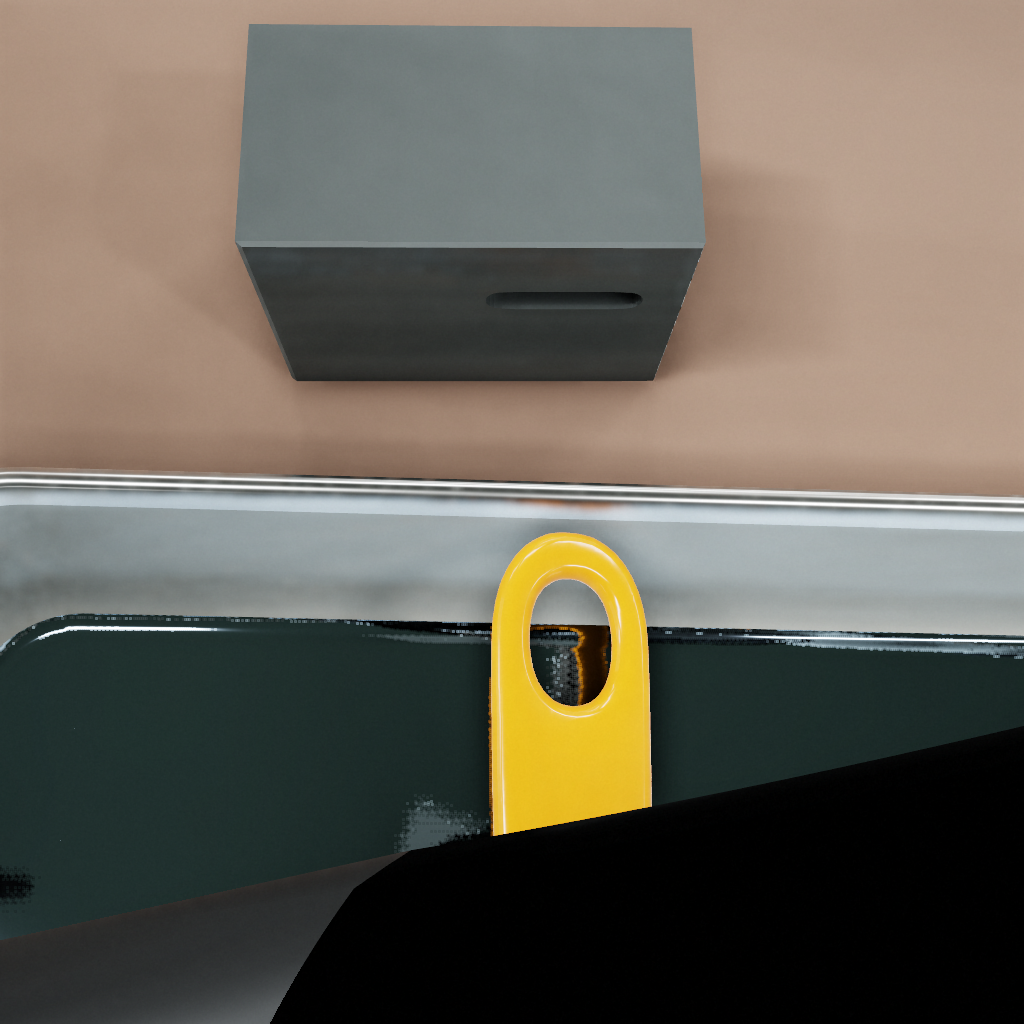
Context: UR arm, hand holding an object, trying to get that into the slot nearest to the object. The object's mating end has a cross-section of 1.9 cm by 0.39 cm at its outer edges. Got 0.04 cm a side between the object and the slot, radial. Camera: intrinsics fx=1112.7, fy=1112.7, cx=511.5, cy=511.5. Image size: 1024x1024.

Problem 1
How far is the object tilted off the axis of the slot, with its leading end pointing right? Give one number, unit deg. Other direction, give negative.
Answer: +1

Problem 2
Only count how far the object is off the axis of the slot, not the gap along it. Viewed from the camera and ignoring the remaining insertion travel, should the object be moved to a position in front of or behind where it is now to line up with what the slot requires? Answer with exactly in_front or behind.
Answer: behind

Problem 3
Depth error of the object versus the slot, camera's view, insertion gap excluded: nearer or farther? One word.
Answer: nearer

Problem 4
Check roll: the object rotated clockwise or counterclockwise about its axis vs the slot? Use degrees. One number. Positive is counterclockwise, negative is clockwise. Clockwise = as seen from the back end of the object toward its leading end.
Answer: -17

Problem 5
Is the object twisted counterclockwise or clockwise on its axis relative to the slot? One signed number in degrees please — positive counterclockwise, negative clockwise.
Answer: -17

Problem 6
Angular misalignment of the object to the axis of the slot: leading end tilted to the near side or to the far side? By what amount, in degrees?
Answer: Far side, 1°
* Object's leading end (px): (569, 533)
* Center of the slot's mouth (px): (564, 300)
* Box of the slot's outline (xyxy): [485, 291, 642, 309]
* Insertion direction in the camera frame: [-0.01, -0.96, 0.28]
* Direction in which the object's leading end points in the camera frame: [0.00, -0.96, 0.29]
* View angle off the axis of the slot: 63°
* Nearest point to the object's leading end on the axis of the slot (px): (570, 535)
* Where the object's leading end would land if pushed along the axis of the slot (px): (563, 297)
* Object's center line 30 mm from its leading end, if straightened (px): (576, 795)
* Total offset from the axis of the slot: 0.8 mm
